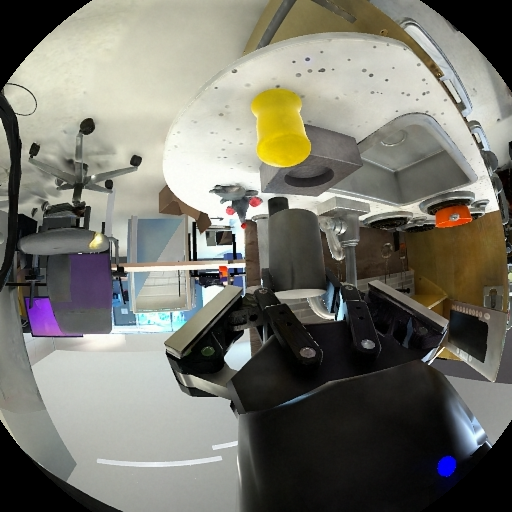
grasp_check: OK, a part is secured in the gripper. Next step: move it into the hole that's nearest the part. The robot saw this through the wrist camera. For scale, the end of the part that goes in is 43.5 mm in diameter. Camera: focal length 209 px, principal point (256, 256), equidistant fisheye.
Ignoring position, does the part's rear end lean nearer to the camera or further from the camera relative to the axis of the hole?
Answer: Nearer
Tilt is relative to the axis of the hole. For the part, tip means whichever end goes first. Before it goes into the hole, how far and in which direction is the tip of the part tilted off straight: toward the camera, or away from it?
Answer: 15.3° away from the camera
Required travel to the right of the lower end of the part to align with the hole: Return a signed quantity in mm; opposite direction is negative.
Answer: 19.4
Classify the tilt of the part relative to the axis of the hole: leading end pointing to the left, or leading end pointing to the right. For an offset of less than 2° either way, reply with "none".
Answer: none
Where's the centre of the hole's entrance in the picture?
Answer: (309, 177)
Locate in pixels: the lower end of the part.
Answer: (292, 221)
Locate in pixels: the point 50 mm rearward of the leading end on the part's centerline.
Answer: (297, 279)
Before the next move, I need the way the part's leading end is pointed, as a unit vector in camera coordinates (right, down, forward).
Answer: [-0.01, -0.94, 0.35]
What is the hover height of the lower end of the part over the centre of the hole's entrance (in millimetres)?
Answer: 39.8 mm
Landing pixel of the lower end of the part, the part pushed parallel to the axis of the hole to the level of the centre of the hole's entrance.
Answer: (287, 179)
